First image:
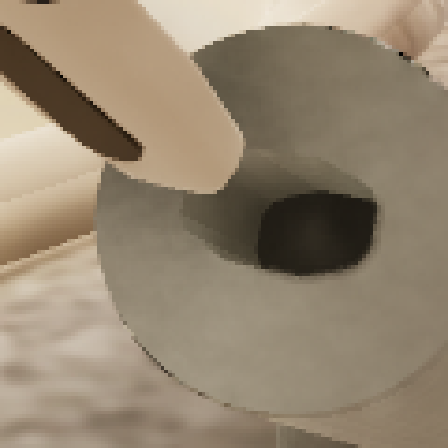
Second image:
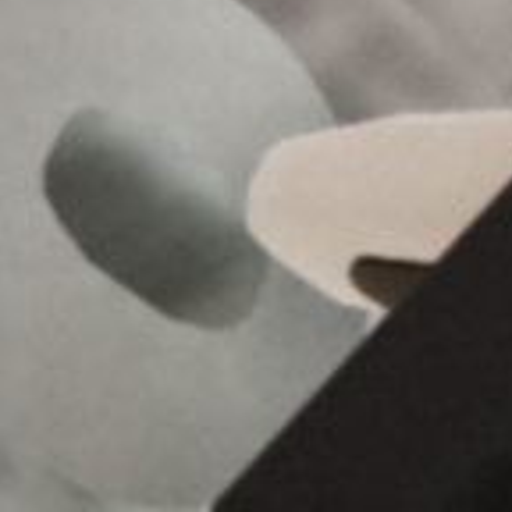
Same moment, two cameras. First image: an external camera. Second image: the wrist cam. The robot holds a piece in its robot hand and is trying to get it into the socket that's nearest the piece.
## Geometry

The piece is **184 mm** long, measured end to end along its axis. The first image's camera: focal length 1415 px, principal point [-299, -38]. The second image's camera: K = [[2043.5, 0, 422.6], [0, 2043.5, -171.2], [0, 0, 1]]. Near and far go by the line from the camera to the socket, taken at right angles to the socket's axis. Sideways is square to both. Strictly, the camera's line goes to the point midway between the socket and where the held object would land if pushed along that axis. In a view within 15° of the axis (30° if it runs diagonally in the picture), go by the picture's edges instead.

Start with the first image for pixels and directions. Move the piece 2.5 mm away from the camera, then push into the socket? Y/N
No. That move goes the wrong way. Swing the piece's tail end 10 degrees down in the image and 12 degrees towards the camera, pivoting on its leading end. Shift the piece 2.5 mm towards the camera. Then guide it straight in.
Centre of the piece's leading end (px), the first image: [202, 172]
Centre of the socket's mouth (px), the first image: [274, 210]
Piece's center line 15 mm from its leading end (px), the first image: [84, 62]
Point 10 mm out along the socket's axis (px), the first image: [216, 178]
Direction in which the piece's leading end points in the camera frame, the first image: [0.68, 0.54, 0.50]
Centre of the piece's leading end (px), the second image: [279, 221]
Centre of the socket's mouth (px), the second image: [159, 219]
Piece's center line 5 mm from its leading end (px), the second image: [349, 224]
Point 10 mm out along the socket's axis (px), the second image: [286, 164]
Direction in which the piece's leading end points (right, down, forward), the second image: [-0.69, 0.11, 0.72]
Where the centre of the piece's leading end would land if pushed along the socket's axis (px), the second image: [191, 257]
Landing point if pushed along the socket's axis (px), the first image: [243, 195]
